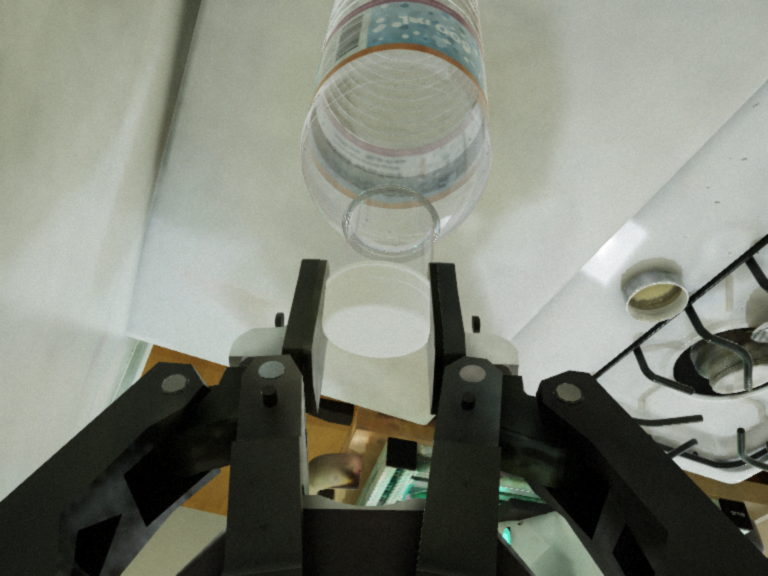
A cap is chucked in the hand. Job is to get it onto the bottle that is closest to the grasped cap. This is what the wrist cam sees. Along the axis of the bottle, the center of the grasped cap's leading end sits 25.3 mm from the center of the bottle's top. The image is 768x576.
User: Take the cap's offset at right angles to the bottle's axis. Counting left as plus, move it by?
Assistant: -2 mm

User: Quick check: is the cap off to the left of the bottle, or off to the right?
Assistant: It's off to the left.

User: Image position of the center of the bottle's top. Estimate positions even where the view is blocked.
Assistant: [390, 230]

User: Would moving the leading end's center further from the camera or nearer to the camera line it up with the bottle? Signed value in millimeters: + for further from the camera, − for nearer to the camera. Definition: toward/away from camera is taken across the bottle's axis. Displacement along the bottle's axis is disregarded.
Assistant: 0

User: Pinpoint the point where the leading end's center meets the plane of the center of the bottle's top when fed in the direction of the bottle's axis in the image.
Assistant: [384, 229]

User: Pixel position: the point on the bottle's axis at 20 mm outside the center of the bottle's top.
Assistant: [387, 279]

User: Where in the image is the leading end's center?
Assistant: [379, 292]

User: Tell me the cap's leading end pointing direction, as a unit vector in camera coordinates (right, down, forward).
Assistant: [0.06, -0.83, 0.56]

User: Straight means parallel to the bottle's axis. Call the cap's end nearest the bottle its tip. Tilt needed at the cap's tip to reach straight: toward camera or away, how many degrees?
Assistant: Away, 10°

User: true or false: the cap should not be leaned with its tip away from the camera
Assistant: false

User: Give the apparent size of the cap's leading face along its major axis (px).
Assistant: 109 px

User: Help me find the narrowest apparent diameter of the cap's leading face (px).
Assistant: 61 px

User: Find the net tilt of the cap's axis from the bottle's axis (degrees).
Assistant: 10°
